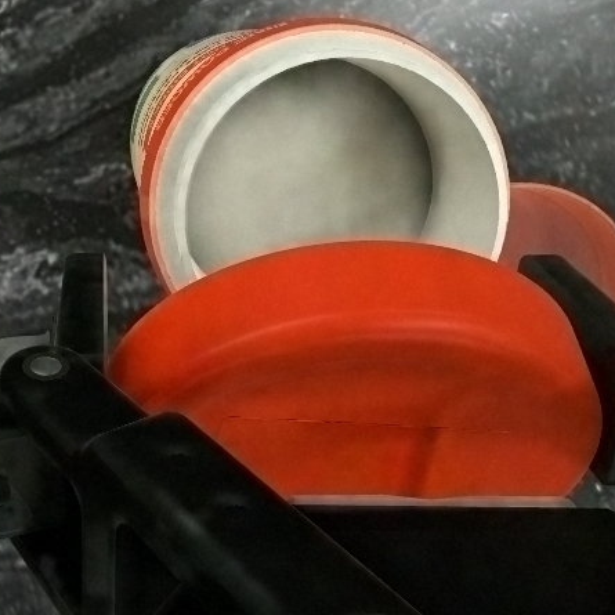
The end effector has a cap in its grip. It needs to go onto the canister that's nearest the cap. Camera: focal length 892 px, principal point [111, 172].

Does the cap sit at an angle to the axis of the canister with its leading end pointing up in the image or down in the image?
Up
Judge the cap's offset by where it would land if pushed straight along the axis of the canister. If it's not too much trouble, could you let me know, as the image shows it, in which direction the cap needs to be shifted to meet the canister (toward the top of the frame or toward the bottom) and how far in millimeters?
Toward the top of the frame, 23 mm
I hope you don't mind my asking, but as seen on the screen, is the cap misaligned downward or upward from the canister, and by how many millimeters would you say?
Downward, 23 mm
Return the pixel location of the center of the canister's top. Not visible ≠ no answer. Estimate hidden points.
[342, 216]
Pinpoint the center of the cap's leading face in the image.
[330, 396]
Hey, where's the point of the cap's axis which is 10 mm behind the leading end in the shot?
[342, 452]
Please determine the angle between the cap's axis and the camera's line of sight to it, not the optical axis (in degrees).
57°
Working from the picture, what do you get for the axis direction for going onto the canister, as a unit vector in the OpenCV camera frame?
[-0.01, -0.13, 0.99]
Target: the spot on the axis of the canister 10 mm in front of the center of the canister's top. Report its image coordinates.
[356, 226]
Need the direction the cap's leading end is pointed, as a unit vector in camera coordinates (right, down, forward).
[0.01, -0.68, 0.74]
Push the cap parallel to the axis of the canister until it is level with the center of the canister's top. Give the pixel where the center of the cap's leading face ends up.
[289, 333]
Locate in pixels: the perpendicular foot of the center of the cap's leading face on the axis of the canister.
[396, 253]
